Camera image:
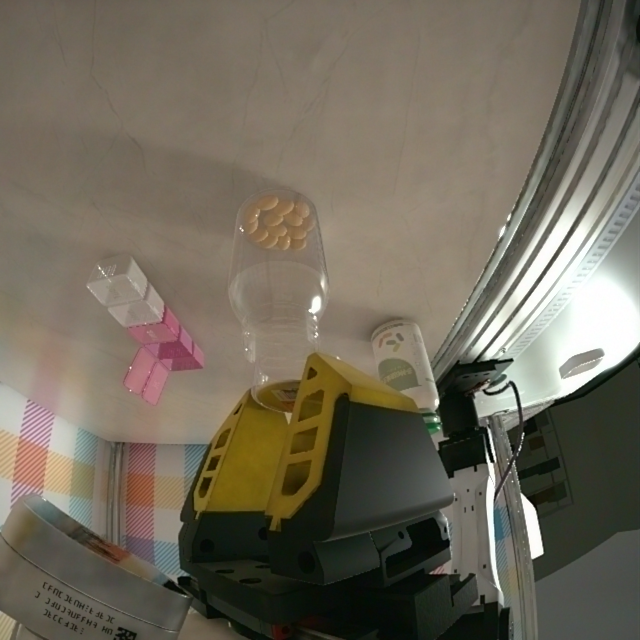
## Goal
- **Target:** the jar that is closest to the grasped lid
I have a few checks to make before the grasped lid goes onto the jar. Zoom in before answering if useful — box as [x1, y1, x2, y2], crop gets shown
[200, 270, 410, 480]
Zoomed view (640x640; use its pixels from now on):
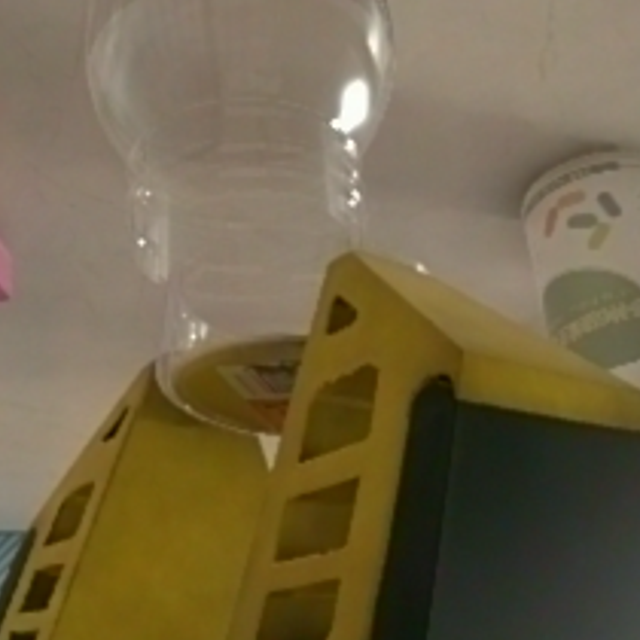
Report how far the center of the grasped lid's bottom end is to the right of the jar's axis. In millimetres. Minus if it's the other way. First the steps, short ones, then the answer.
Leading end at [303, 297], jar at [246, 252]
Gap along the axis ≈ 6.1 mm
Pushed straight on, it lands at [301, 260]
Its miss has a component of 53.8 px right
Scale that way ≈ 6.96 px/mm
Offset = 53.8 / 6.96 = 7.7 mm
So: 7.7
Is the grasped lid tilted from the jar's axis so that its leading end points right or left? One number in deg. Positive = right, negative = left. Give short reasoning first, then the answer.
Leading end at [303, 297]
10 mm back along its center line: [299, 361]
If it were straight, that would be at [308, 362]
The difference has a component of 9.3 px left
At about 7.28 px/mm, that's 9.3 / 7.28 = 1.3 mm
Its rear end leans asin(1.3 / 10) = 7° that way, so its leading end points right
So: 7
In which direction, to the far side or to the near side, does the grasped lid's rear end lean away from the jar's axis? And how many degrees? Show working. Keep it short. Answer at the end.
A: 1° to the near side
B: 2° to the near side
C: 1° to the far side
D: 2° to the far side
Leading end at [303, 297]
10 mm back along its center line: [299, 361]
If it were straight, that would be at [308, 362]
The difference has a component of 1.0 px to the near side
At about 2.68 px/mm, that's 1.0 / 2.68 = 0.4 mm
Its rear end leans asin(0.4 / 10) = 2° that way, so its leading end points to the far side
So: B
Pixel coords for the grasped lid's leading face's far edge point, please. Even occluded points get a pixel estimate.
[303, 354]
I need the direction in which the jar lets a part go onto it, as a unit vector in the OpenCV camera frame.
[-0.10, -0.83, 0.55]
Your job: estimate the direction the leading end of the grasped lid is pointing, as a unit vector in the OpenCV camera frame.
[0.03, -0.80, 0.59]
